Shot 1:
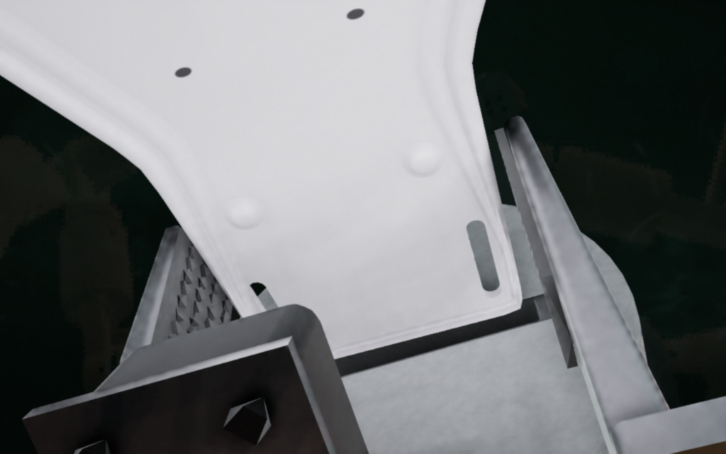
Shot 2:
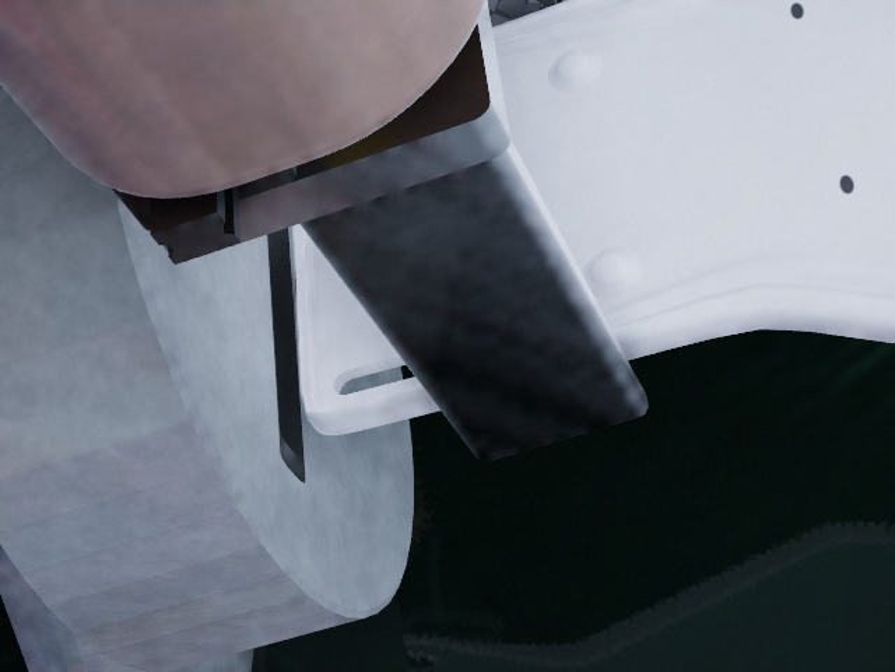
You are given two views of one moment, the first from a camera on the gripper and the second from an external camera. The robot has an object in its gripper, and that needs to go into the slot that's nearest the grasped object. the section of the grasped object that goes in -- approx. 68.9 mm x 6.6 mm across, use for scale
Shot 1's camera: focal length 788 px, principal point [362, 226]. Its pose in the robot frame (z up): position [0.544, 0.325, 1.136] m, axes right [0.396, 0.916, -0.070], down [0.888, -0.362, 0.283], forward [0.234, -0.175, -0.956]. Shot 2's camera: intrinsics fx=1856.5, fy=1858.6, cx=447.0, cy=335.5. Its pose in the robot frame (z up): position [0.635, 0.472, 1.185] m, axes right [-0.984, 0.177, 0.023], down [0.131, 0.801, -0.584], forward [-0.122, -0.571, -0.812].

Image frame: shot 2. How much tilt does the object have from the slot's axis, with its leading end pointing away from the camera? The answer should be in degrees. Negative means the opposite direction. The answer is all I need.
0
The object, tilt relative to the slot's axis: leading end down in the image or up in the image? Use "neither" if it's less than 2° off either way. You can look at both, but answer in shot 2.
neither
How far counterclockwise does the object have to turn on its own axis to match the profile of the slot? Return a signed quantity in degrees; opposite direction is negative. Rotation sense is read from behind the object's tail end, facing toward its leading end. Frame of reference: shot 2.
+1
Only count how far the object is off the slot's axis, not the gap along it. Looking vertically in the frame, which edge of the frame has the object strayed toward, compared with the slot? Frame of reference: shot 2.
The bottom edge
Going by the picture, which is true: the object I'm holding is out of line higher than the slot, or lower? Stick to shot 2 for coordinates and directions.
lower
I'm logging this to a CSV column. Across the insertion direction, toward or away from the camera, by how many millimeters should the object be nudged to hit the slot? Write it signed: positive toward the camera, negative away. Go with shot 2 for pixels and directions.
2.3
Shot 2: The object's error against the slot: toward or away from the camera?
Away
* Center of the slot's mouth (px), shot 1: [405, 346]
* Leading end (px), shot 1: [398, 335]
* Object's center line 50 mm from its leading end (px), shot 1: [331, 185]
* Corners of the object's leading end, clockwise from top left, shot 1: [283, 356], [517, 294], [522, 312], [282, 374]
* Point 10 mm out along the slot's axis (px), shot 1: [393, 320]
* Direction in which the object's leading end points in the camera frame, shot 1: [0.32, 0.74, 0.59]
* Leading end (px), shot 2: [299, 262]
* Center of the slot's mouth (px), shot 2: [280, 264]
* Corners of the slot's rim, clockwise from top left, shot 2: [259, 88], [279, 116], [303, 462], [280, 437]
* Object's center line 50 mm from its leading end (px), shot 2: [594, 169]
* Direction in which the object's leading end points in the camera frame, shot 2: [-0.93, 0.28, 0.24]
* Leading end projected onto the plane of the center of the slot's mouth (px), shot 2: [285, 267]
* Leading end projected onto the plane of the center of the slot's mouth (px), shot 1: [401, 341]
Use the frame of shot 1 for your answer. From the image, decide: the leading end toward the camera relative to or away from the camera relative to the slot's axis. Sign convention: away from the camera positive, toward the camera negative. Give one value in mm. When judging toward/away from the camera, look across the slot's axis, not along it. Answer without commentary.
+2.3
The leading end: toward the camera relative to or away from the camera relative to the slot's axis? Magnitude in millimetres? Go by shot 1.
Away, 2.3 mm
